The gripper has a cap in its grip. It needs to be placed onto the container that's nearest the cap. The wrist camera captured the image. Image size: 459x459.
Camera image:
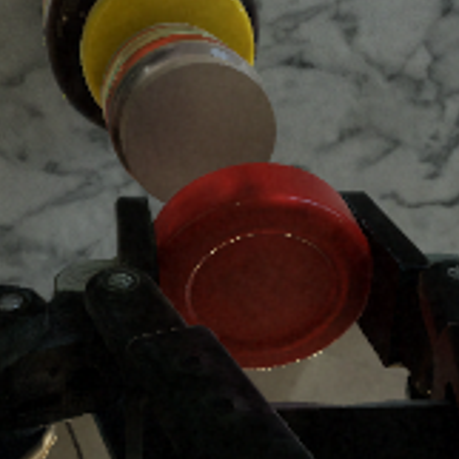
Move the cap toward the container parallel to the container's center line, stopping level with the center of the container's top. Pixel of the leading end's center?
(208, 185)
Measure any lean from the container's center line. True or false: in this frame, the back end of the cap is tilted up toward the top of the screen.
False
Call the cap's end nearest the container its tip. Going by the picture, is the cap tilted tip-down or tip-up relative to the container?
tip-up
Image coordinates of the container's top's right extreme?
(277, 136)
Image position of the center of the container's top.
(200, 138)
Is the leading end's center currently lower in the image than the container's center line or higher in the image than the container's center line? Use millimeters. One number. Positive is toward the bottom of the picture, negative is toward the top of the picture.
+12.9
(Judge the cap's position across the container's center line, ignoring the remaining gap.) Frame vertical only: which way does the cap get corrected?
Toward the top
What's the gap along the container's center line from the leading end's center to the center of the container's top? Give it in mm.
40.0 mm
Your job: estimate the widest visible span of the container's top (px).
156 px
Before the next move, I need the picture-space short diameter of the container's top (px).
143 px
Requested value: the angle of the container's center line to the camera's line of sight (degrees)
20°
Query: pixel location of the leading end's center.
(249, 250)
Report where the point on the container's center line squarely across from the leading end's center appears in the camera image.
(240, 193)
